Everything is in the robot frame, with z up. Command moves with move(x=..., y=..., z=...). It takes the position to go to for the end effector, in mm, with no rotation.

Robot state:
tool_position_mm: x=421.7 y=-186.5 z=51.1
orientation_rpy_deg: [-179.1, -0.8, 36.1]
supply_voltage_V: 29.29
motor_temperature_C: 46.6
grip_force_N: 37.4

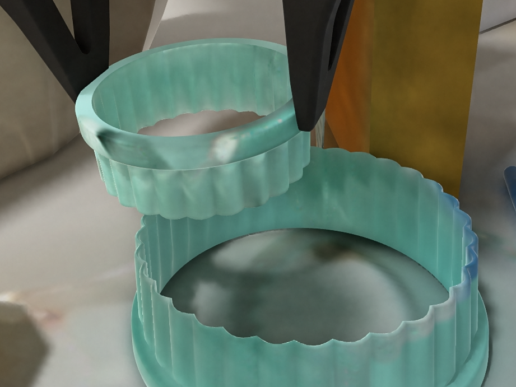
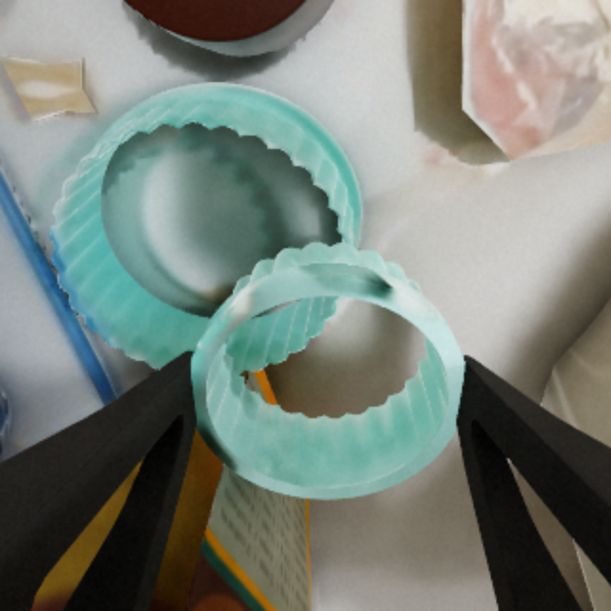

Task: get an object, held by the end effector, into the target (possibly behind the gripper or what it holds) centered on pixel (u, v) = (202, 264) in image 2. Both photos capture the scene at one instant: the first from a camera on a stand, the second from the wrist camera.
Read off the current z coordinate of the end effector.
51.1 mm
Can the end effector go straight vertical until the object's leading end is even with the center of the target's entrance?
move(x=421.7, y=-186.5, z=49.5)
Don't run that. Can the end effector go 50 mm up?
move(x=421.7, y=-186.5, z=101.1)
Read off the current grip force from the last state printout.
37.4 N
